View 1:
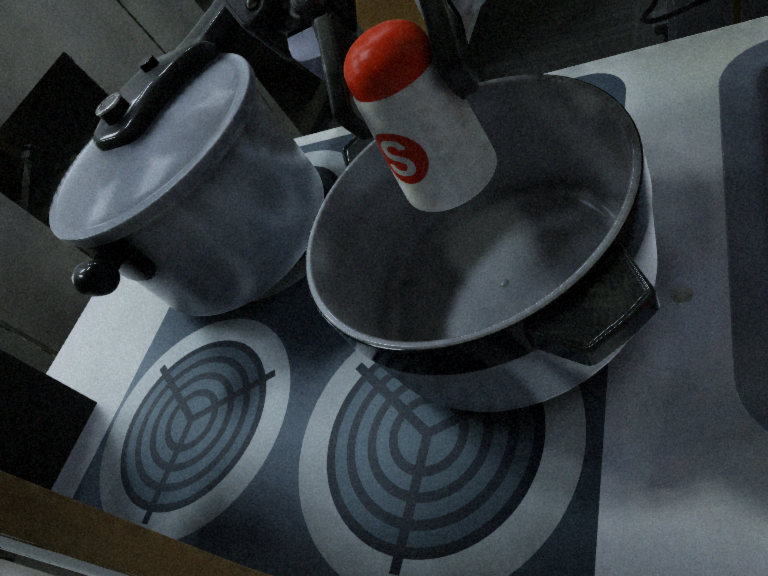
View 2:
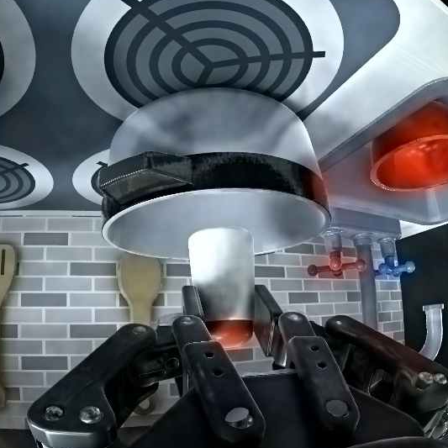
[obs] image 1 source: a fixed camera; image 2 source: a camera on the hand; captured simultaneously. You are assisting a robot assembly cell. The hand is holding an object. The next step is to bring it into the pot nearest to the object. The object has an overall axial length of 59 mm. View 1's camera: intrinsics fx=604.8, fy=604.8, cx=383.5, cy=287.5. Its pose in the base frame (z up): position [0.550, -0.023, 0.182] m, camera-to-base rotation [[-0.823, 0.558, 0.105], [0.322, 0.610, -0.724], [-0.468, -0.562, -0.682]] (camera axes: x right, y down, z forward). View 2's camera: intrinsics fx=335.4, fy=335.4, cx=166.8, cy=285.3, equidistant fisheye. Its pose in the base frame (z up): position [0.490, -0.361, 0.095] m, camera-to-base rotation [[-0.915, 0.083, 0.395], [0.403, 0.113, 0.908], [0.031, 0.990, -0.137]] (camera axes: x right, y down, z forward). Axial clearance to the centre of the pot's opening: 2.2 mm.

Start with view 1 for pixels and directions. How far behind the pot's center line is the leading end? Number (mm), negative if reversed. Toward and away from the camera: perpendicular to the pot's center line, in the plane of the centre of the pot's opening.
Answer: 4.9
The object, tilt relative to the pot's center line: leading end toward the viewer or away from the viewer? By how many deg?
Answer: toward, 4 degrees
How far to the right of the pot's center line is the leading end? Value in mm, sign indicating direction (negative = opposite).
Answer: 2.7
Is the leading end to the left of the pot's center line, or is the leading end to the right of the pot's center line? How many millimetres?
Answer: right, 2.7 mm
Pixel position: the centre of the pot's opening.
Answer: (453, 195)
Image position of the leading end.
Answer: (452, 179)
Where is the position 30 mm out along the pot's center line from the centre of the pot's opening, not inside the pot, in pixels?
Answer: (416, 132)
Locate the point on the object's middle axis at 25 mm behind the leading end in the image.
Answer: (421, 124)
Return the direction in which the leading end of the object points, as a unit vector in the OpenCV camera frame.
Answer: [0.48, 0.61, 0.63]
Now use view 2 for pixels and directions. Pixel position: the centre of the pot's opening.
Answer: (216, 235)
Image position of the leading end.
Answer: (220, 236)
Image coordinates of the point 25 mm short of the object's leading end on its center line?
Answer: (223, 282)
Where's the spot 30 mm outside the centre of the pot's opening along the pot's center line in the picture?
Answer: (220, 290)
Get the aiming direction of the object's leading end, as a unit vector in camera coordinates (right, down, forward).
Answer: [-0.02, -0.98, 0.21]
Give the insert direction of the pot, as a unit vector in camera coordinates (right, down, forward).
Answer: [-0.03, -0.99, 0.14]
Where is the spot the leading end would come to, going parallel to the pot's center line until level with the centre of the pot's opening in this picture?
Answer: (220, 232)
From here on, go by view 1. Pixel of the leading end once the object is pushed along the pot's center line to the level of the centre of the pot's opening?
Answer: (455, 183)
